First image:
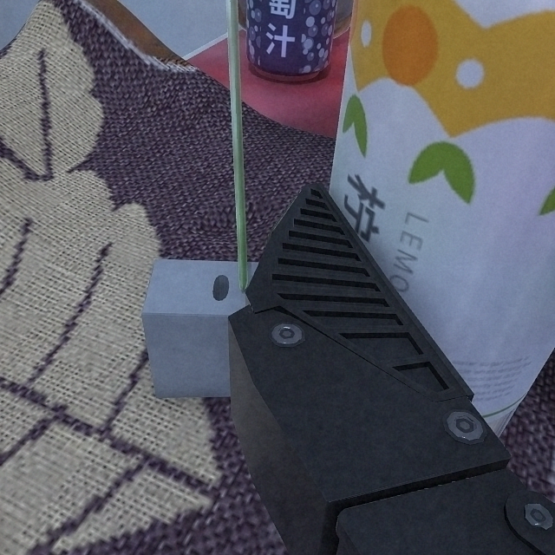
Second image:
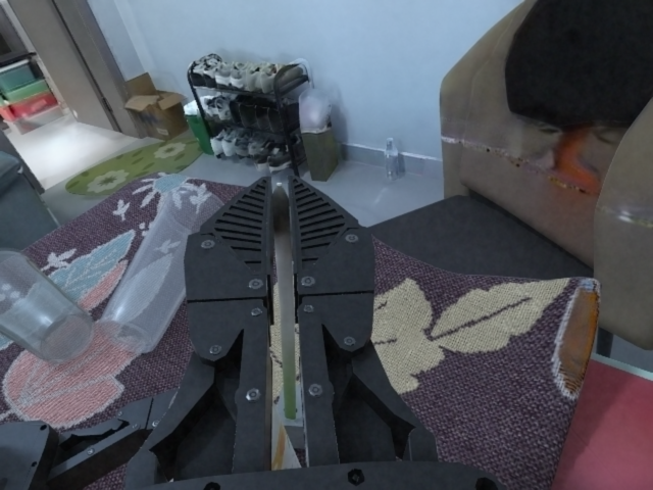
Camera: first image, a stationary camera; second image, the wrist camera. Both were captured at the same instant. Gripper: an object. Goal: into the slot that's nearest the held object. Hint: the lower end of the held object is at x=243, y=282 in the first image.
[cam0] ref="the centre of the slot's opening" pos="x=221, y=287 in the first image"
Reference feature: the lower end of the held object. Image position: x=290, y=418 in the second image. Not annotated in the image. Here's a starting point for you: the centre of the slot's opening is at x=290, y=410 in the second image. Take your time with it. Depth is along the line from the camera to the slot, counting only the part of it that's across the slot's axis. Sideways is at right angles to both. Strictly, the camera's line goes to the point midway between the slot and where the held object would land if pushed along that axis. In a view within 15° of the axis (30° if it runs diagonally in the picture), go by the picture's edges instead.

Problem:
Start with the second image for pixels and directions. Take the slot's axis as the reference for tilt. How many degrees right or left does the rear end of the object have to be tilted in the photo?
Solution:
11° left.
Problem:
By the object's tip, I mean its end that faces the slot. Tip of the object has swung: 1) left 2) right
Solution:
1
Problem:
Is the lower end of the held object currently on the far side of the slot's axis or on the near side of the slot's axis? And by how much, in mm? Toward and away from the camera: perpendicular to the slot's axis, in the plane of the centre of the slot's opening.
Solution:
Near side, 6.2 mm
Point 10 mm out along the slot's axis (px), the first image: x=220, y=261
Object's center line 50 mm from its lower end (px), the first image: x=236, y=106
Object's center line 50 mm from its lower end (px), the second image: x=288, y=379
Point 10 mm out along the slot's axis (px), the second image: x=287, y=403
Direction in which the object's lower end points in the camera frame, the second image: [-0.03, 0.77, 0.63]
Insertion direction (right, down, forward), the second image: [0.16, 0.75, 0.64]
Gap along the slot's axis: 0.9 mm
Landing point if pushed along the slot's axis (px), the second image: x=290, y=419
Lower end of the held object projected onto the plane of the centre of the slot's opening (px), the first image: x=243, y=284
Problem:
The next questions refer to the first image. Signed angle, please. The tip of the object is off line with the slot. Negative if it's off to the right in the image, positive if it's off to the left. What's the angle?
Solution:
-3°
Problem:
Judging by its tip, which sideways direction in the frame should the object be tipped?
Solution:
Left
